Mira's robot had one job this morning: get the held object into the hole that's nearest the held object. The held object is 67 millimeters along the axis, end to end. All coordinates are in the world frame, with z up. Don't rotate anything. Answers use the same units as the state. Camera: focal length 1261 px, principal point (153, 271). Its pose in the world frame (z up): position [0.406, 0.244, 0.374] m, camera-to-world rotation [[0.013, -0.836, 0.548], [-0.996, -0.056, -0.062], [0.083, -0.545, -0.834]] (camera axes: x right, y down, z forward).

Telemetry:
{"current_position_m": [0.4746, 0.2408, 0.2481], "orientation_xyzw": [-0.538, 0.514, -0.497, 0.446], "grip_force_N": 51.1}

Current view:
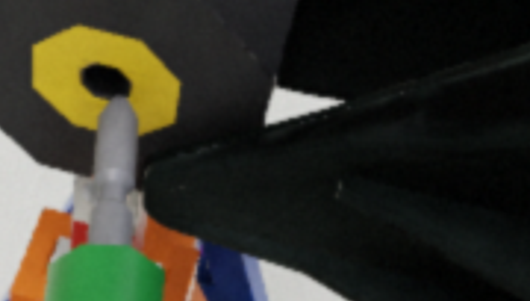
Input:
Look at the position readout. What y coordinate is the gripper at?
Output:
0.2408

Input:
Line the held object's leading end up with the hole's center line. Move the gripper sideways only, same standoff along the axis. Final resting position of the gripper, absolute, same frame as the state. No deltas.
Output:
[0.4752, 0.2434, 0.2496]
